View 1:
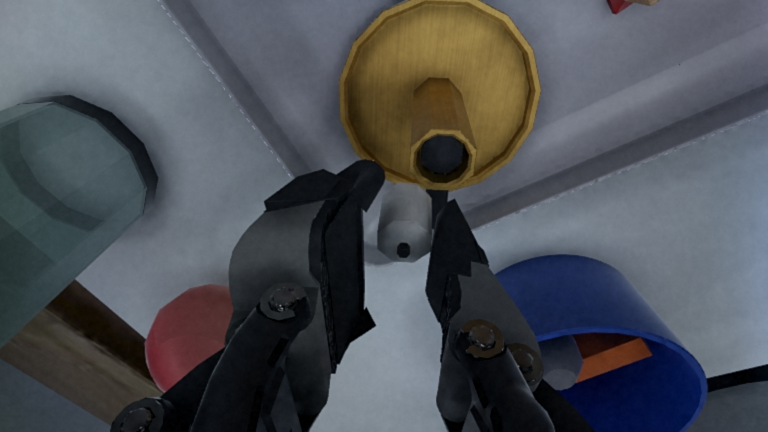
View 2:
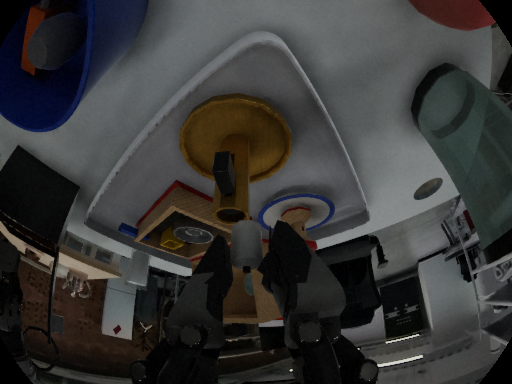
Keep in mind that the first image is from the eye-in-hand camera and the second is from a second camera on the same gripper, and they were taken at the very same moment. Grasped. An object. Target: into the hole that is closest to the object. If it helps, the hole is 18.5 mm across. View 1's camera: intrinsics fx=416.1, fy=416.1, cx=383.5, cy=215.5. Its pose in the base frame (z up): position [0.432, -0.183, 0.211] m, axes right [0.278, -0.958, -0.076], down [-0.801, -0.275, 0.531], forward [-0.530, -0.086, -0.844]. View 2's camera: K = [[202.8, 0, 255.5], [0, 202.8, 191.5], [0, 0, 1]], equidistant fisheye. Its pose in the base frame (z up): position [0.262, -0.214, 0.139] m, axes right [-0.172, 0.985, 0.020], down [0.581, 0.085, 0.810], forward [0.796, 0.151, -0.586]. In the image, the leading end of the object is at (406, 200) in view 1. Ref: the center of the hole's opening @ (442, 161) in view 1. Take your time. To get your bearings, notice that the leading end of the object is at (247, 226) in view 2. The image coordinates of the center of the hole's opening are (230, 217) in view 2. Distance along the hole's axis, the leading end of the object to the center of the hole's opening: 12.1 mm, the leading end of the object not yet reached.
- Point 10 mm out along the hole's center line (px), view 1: (443, 174)
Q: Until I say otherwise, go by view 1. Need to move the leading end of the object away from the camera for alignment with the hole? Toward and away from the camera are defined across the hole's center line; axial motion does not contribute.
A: No
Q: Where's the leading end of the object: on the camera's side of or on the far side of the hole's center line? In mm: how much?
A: Far side, 8.5 mm
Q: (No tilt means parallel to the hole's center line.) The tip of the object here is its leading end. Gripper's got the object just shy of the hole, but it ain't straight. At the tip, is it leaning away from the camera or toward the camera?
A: Toward
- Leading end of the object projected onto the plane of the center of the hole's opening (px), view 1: (407, 183)
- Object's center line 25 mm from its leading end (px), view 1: (403, 249)
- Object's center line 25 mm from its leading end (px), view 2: (246, 268)
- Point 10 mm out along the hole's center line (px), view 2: (230, 231)
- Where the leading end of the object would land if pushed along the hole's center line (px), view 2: (247, 208)
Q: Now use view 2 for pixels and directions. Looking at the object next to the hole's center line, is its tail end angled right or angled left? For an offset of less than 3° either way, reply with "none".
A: none
